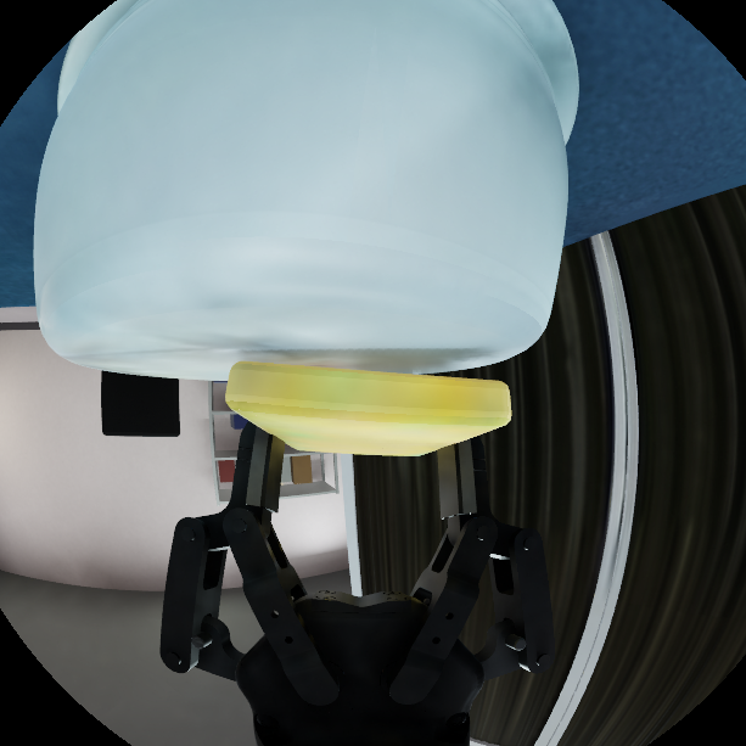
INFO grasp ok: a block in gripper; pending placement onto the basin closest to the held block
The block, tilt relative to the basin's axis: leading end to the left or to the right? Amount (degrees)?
6° right
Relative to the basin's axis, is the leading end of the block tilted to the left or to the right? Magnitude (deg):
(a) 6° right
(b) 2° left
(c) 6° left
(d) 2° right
a
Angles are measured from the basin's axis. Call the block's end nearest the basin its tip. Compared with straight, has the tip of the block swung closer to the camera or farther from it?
farther
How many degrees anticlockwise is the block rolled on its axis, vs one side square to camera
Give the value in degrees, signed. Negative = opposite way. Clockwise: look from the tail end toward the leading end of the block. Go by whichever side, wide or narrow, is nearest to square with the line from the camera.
-3
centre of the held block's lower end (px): [364, 413]
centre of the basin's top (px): [291, 368]
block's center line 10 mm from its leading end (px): [363, 439]
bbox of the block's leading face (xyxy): [230, 357, 515, 435]
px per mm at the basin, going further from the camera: 0.4
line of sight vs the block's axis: 78°
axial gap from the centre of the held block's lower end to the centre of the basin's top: 18.1 mm
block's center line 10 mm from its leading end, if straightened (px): [365, 439]
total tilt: 15°
